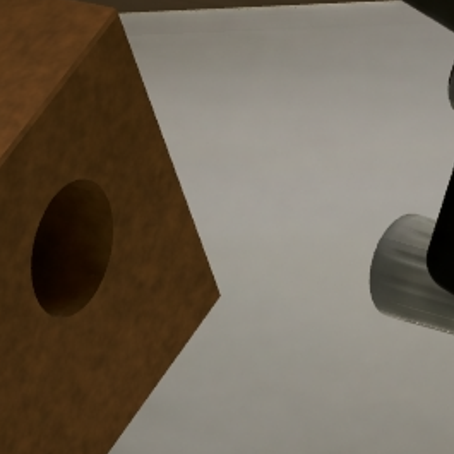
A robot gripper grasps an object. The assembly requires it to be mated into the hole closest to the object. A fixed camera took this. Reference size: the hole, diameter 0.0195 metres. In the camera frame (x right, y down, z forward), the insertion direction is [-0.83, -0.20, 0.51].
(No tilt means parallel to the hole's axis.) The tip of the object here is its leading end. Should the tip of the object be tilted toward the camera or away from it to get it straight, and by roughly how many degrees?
Toward the camera, 6°
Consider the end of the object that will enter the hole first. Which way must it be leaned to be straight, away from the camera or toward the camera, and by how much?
Toward the camera, 6°
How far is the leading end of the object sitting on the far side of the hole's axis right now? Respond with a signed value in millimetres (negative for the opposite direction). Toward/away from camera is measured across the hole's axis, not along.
9.1
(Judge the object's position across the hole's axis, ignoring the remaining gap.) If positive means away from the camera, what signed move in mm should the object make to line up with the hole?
-9.1 mm
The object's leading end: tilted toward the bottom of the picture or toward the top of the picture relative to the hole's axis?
Up
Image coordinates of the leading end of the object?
(400, 265)
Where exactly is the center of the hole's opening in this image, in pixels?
(72, 248)
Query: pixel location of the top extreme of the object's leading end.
(414, 213)
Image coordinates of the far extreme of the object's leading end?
(430, 272)
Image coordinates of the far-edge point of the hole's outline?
(110, 256)
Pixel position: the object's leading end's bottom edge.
(386, 316)
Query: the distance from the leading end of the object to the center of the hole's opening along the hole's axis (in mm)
45.7 mm
